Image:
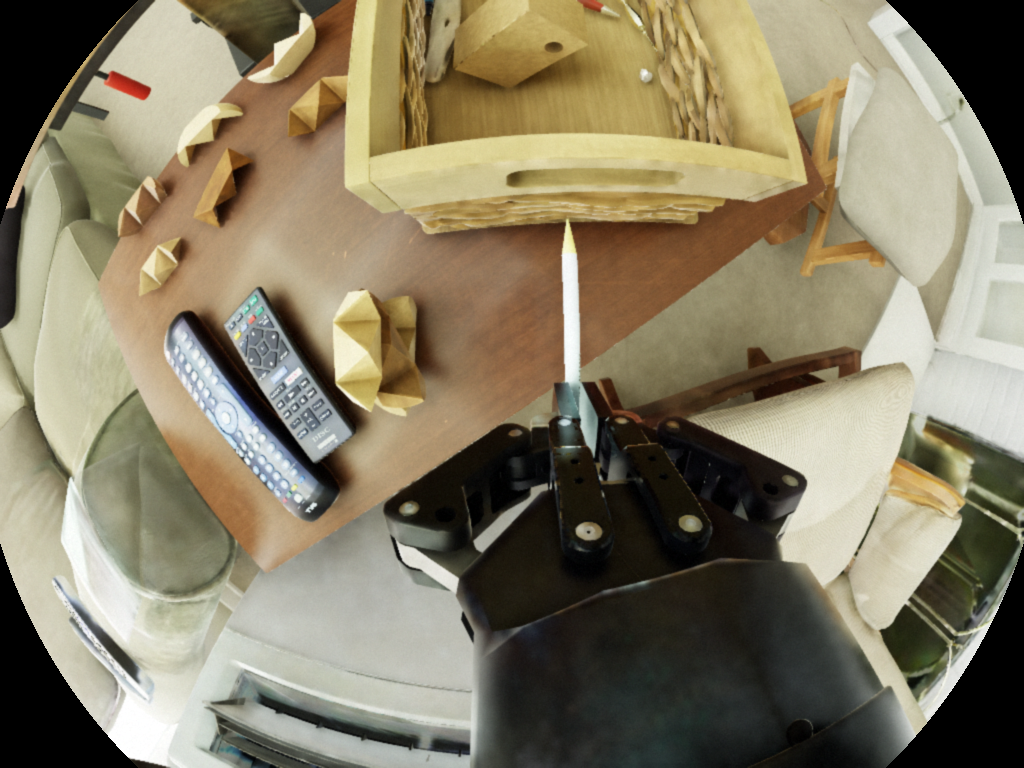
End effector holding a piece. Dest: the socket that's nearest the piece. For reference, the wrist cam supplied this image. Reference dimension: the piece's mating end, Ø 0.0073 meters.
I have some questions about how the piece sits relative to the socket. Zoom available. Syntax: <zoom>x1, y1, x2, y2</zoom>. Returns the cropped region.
<zoom>410, 0, 730, 320</zoom>
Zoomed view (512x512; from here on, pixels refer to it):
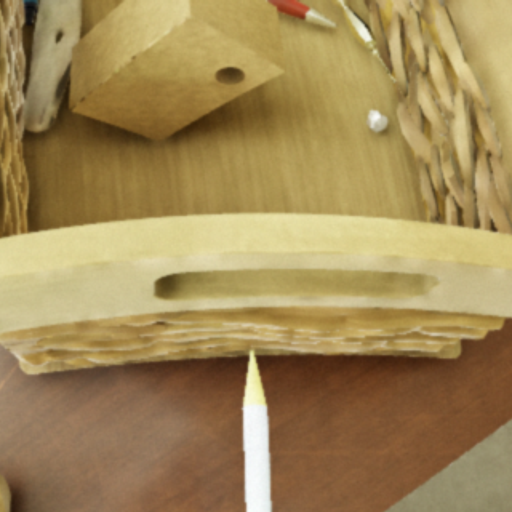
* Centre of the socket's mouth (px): (230, 75)
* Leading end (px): (252, 350)
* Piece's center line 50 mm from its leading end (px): (258, 507)
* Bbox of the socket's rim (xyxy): [214, 67, 245, 84]
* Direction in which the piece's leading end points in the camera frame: [-0.02, -1.00, -0.09]
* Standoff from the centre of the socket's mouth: 0.1107 m
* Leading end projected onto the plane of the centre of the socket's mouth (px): (235, 76)

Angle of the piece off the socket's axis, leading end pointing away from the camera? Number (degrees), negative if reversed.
7.0

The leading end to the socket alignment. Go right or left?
Left

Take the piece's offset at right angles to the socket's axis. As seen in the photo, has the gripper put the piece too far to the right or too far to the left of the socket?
It has put it too far to the right.
